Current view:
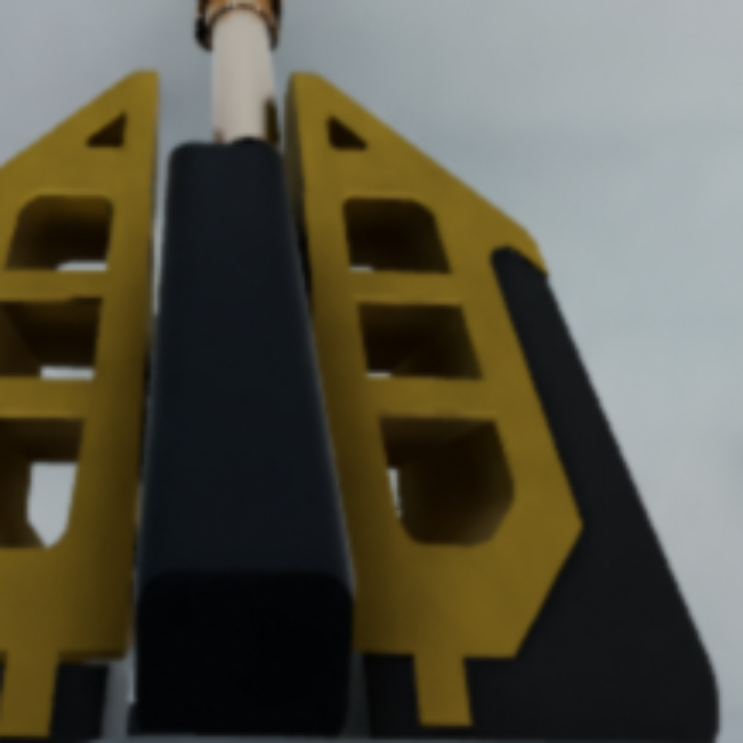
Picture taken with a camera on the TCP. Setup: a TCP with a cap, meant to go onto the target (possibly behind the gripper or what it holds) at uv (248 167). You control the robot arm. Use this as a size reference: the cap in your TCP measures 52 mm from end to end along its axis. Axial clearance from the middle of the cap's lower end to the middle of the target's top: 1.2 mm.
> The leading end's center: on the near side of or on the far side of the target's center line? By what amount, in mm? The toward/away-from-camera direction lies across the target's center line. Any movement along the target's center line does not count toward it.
far side, 3.3 mm
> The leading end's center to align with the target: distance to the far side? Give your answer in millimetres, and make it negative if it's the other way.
-3.3
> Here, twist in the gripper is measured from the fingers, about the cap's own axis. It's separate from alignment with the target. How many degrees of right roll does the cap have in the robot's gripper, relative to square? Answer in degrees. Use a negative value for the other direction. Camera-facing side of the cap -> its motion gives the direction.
-1
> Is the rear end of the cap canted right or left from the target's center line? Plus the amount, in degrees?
right, 1°
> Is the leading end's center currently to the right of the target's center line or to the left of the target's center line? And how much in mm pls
left, 3.2 mm
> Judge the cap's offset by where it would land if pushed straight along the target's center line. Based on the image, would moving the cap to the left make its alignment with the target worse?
Yes
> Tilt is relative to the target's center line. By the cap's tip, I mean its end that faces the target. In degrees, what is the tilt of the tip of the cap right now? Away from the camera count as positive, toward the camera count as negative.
+8°
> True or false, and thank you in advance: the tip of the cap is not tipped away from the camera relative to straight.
False
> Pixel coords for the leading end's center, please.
(224, 196)
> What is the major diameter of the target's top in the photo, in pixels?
72 px
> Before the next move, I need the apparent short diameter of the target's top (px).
60 px
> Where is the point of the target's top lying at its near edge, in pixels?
(247, 136)
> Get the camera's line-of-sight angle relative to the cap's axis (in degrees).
33°
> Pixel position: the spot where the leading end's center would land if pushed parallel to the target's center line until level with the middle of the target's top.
(224, 189)
